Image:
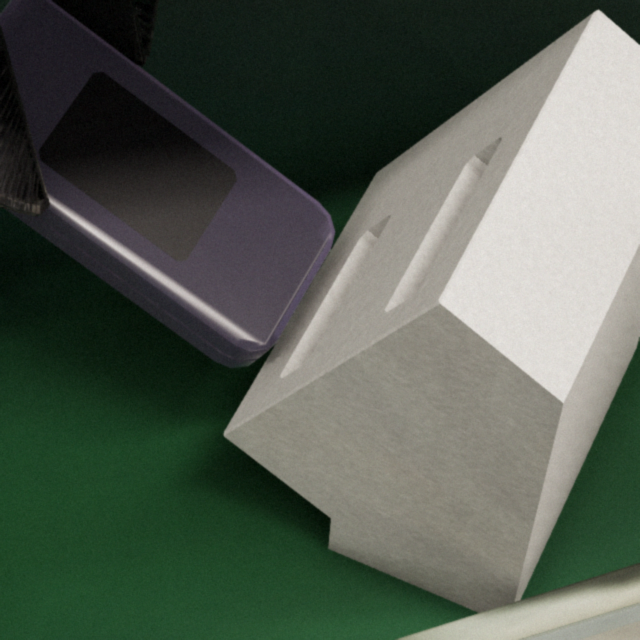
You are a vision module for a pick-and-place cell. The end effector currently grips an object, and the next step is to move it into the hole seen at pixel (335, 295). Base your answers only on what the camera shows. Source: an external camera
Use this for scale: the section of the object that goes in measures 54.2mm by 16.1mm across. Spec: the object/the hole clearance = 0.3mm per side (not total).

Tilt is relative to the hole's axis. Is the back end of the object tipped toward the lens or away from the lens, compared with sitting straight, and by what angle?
Away from the lens, 2°

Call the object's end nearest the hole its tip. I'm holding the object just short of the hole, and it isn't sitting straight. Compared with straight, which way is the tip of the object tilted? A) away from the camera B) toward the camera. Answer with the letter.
B

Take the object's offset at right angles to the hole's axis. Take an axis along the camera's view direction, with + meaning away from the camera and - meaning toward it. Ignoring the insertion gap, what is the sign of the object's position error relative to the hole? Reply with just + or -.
+

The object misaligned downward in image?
Yes

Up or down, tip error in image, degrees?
Up 2°

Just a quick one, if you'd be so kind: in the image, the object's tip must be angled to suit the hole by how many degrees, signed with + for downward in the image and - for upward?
+2°
